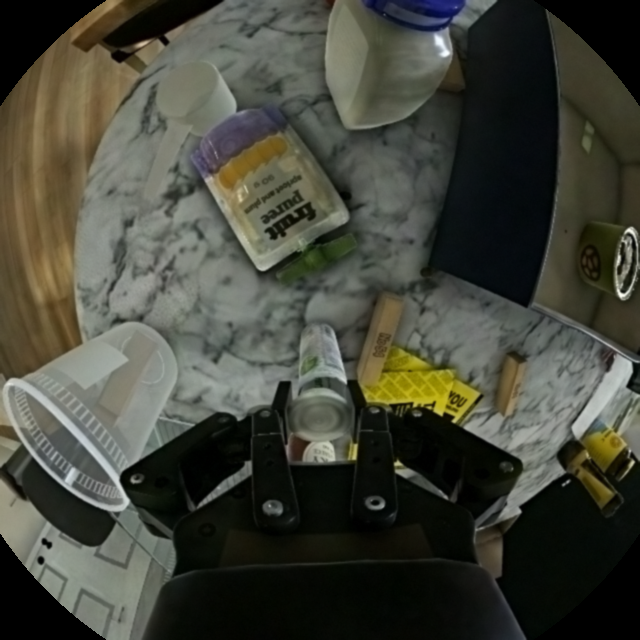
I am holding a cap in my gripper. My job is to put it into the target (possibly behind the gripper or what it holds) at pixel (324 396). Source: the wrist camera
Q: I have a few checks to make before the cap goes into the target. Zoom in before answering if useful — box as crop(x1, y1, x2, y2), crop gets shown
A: crop(270, 320, 380, 430)
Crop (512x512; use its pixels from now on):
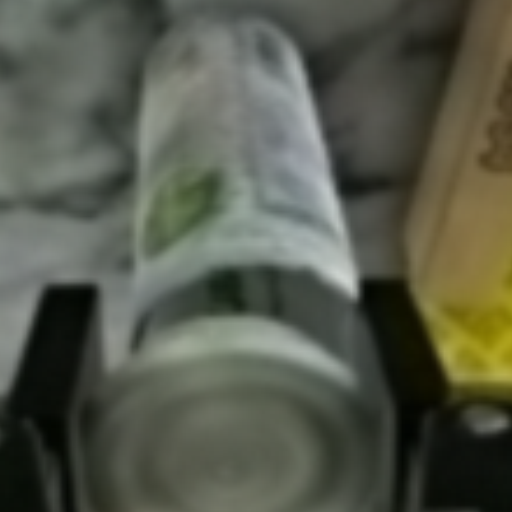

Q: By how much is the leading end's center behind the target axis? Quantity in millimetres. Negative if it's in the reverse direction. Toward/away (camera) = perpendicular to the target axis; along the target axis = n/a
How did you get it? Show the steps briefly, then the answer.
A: Leading end at [228, 406], target at [252, 357]
Gap along the axis ≈ 8.5 mm
Pushed straight in, it lands at [225, 363]
Its miss has a component of 3.2 px away from the viewer
Scale that way ≈ 6.36 px/mm
Offset = 3.2 / 6.36 = 0.5 mm
=> 0.5

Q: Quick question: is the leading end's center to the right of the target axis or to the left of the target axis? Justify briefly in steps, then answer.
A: Leading end at [228, 406], target at [252, 357]
Gap along the axis ≈ 8.5 mm
Pushed straight in, it lands at [225, 363]
Its miss has a component of 27.9 px to the left
Scale that way ≈ 8.14 px/mm
Offset = 27.9 / 8.14 = 3.4 mm
=> Left
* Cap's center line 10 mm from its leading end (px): [230, 464]
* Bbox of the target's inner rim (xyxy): [139, 264, 364, 442]
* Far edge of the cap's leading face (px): [235, 487]
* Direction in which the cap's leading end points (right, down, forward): [-0.03, -0.38, 0.93]
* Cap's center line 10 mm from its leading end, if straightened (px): [232, 463]
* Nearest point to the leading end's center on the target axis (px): [256, 401]
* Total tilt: 2 deg
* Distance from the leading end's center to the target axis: 3.5 mm
